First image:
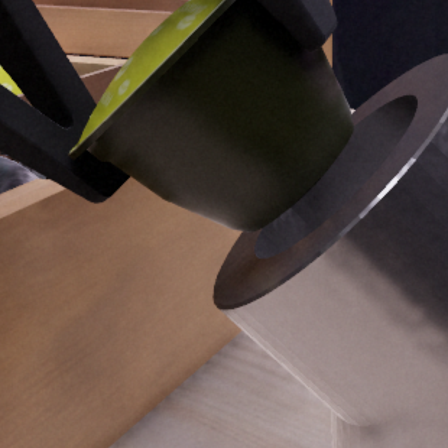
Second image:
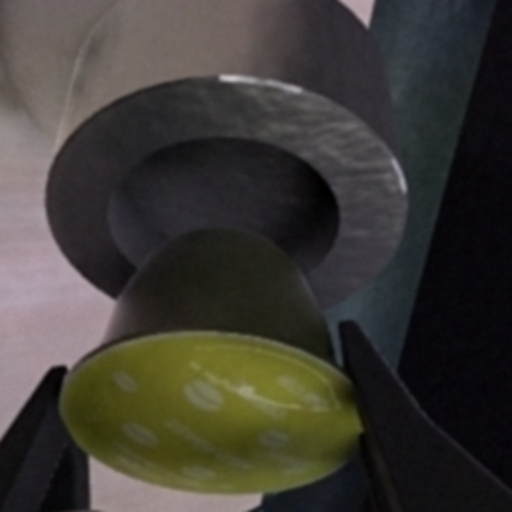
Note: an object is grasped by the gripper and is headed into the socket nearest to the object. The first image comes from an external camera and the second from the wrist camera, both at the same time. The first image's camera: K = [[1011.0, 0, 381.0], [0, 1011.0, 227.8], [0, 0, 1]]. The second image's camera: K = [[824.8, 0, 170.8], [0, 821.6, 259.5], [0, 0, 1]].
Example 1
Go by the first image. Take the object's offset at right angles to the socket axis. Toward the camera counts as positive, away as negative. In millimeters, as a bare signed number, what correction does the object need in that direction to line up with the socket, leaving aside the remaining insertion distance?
-7

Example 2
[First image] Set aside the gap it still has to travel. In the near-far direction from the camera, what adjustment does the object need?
Move it farther from the camera.
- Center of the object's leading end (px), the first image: (303, 181)
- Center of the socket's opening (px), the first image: (334, 174)
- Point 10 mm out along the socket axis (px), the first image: (299, 140)
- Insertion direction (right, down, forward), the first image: [0.68, 0.67, 0.29]
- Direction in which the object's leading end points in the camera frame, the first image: [0.68, 0.68, 0.28]
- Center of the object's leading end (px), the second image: (220, 272)
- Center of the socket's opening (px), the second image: (222, 225)
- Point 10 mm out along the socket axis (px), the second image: (221, 263)
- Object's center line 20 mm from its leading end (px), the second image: (215, 354)
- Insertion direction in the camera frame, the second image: [0.07, -0.75, 0.65]
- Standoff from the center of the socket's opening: 5 mm
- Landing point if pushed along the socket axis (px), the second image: (221, 254)
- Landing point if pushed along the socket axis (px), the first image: (321, 198)
